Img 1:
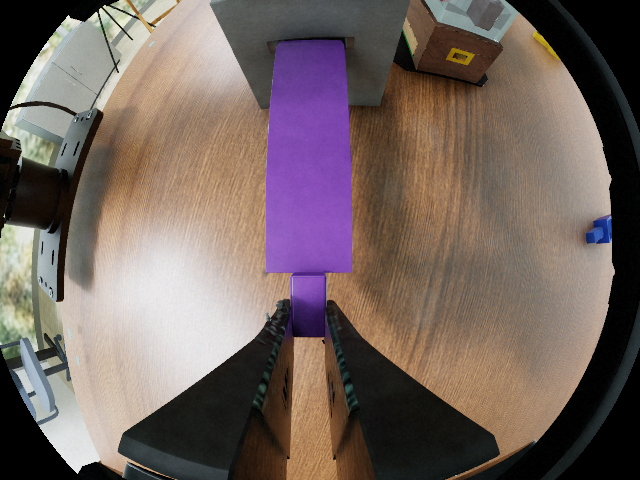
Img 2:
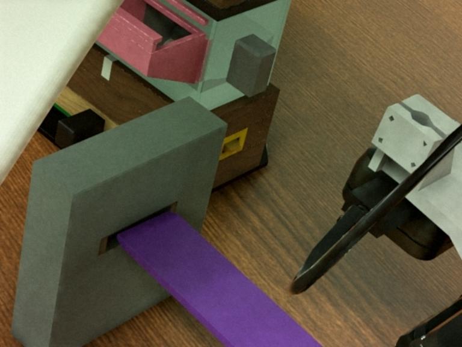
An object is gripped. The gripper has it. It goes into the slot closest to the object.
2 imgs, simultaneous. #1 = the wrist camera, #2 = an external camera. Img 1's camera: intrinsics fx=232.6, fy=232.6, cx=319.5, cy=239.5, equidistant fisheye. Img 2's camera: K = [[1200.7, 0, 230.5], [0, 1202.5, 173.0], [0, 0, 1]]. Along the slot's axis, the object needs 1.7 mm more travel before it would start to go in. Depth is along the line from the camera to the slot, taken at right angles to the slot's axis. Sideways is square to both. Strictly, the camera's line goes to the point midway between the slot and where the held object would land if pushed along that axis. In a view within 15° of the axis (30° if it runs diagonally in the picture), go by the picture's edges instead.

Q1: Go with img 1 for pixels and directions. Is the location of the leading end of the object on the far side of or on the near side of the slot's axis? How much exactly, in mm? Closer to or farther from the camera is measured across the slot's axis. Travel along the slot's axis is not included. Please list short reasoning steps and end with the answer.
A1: Img 1: leading end at [310, 40], slot at [310, 43]
Img 2: leading end at [143, 223], slot at [138, 227]
Let g be the gap along the axis, d the offset away from img 1's camera, and s the offset to the right in img 1
s ≈ -0.2 mm
In img 1 it looks -1.8 mm out along the axis: 0.62 g + 0.79 d = -1.8
In img 2 it looks 0.2 mm out along the axis: 0.88 g + 0.32 d + 0.36 s = 0.2
Solving: g = 1.6 mm, d = -3.5 mm
Answer: near side, 3.5 mm
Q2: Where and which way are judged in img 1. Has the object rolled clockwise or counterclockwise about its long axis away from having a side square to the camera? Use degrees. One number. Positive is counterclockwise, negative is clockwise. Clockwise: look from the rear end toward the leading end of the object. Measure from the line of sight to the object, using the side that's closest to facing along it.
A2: 3
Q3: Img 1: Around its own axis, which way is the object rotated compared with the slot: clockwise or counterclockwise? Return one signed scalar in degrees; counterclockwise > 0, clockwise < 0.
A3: -3
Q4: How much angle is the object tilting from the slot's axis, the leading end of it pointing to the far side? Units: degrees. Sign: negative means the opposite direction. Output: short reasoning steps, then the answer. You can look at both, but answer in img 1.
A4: Leading end at [310, 40]
50 mm back along its center line: [308, 117]
If it were straight, that would be at [308, 111]
The difference has a component of 5.6 px to the far side
At about 1.29 px/mm, that's 5.6 / 1.29 = 4.3 mm
Its rear end leans asin(4.3 / 50) = 5° that way, so its leading end points to the near side
Answer: -5
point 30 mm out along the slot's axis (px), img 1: [309, 80]
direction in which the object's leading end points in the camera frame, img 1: [0.00, -1.00, -0.02]
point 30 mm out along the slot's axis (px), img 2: [186, 267]
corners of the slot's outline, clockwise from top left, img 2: [107, 236], [171, 205], [168, 219], [105, 251]
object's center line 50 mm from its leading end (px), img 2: [222, 297]
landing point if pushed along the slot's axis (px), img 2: [140, 221]
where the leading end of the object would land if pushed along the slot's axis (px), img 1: [310, 39]
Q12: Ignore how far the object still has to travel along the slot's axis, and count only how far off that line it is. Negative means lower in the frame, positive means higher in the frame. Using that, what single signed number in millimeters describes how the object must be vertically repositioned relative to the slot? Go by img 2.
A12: -2.6 mm
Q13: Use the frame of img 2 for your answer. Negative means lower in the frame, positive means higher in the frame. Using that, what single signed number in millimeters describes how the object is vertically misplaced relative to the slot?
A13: +2.6 mm
